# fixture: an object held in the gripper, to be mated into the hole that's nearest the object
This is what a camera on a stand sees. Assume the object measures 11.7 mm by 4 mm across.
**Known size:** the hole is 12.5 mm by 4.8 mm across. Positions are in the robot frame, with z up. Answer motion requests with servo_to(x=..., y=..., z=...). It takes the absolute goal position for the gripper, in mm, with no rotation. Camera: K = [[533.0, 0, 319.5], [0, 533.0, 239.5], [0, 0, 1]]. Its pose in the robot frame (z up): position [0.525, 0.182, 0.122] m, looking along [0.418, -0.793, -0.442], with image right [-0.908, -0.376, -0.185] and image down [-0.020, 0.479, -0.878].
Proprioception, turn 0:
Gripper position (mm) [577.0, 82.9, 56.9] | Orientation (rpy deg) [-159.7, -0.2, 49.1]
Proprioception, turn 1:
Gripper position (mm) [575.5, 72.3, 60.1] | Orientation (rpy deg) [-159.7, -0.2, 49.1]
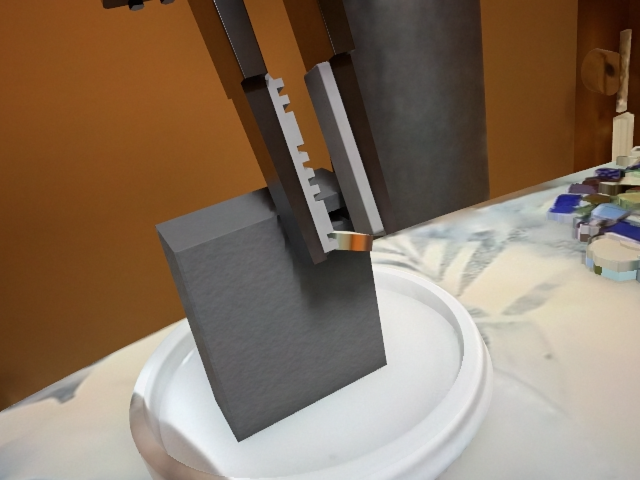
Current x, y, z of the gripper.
[575.5, 72.3, 60.1]
